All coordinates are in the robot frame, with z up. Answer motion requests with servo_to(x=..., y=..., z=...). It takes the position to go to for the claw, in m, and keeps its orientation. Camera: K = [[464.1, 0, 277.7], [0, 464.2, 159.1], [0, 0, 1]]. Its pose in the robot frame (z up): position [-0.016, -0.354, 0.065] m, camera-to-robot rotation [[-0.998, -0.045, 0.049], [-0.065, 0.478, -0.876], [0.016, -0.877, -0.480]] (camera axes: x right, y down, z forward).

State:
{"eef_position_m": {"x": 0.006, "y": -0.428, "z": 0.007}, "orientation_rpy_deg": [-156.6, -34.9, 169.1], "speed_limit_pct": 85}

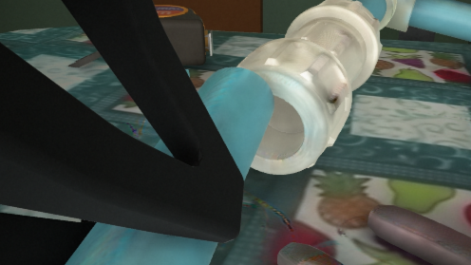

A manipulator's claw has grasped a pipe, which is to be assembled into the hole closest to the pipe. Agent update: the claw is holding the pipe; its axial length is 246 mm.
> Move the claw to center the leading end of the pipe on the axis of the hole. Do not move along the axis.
servo_to(x=-0.001, y=-0.427, z=-0.003)
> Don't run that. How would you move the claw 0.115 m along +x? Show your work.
Now at {"x": 0.006, "y": -0.428, "z": 0.007}
Move by {"x": 0.115, "y": 0.000, "z": 0.000}
x: 0.006 + 0.115 = 0.121
y: -0.428 + 0.000 = -0.428
z: 0.007 + 0.000 = 0.007
So: servo_to(x=0.121, y=-0.428, z=0.007)
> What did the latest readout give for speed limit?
85%
